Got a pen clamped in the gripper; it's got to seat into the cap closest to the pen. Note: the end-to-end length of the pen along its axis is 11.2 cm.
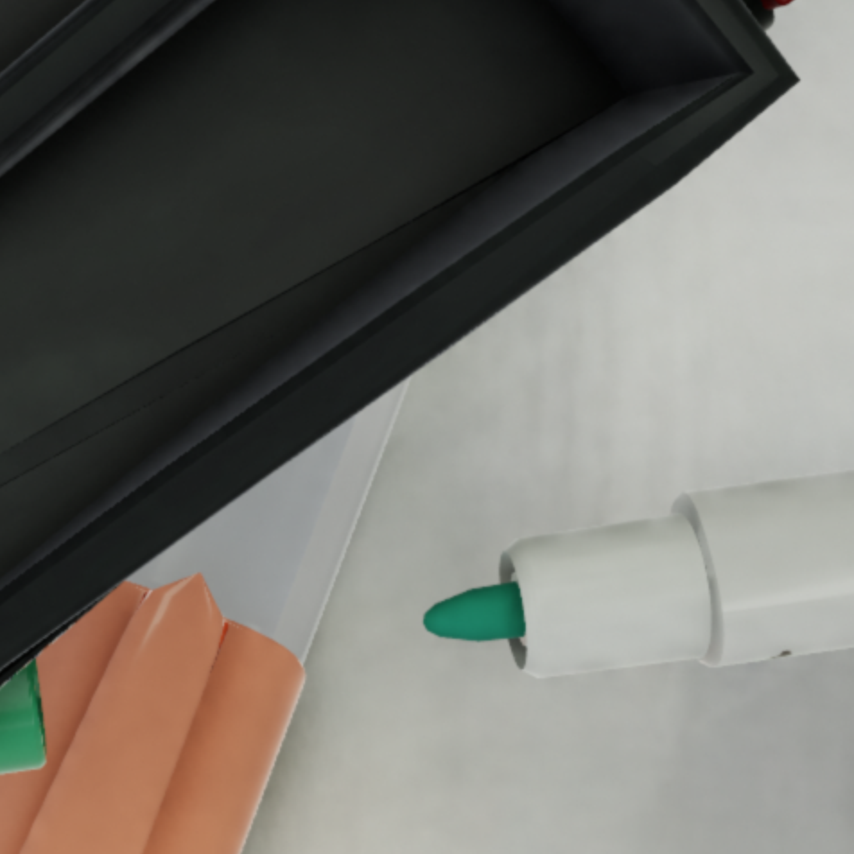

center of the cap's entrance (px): (36, 679)
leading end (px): (422, 622)
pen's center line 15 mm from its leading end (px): (644, 591)
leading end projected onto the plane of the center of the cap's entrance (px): (35, 677)
